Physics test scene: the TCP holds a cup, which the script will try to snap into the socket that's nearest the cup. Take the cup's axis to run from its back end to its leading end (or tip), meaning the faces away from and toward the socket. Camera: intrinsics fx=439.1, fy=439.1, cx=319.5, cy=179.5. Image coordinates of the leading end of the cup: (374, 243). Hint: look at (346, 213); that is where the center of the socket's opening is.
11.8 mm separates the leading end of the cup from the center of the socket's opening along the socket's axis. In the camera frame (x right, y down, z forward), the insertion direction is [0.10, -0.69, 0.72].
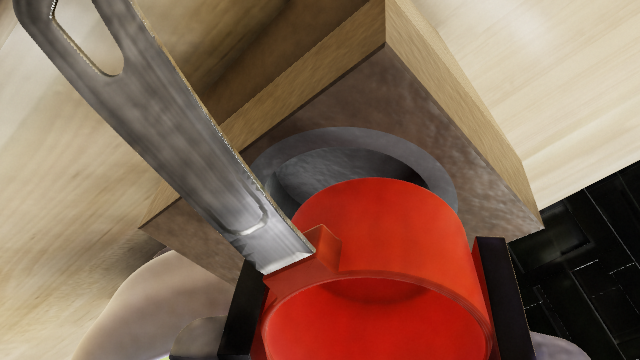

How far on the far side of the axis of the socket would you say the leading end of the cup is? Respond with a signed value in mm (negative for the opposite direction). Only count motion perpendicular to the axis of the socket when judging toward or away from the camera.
-0.7

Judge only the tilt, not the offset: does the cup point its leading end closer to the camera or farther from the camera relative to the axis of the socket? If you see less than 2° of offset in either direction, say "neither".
Farther
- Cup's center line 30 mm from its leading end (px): (372, 332)
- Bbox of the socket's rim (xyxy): [261, 146, 434, 263]
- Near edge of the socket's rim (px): (347, 146)
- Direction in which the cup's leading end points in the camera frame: [0.11, -0.58, 0.81]
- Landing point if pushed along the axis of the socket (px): (374, 213)
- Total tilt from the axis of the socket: 8°
